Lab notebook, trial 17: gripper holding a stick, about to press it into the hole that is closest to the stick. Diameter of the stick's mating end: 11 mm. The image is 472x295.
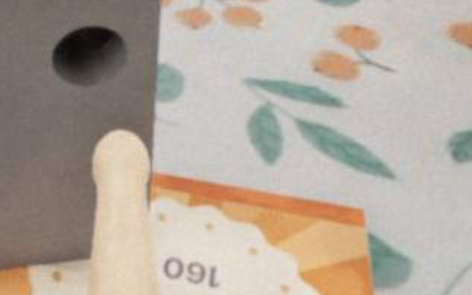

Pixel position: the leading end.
(120,134)

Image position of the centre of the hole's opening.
(90,57)

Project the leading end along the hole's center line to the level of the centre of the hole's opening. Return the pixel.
(106,75)

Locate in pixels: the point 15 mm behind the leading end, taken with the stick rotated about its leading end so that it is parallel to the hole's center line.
(134,194)

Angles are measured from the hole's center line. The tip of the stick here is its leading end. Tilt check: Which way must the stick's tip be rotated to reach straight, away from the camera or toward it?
The tip must be rotated 6° away from the camera.

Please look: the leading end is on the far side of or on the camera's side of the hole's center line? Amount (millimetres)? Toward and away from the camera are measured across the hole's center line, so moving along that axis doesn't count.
6.0 mm to the far side

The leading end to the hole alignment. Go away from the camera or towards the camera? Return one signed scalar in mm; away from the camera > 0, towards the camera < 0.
-6.0

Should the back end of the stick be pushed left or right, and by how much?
Right, 10°

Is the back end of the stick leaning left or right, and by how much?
Left, 10°
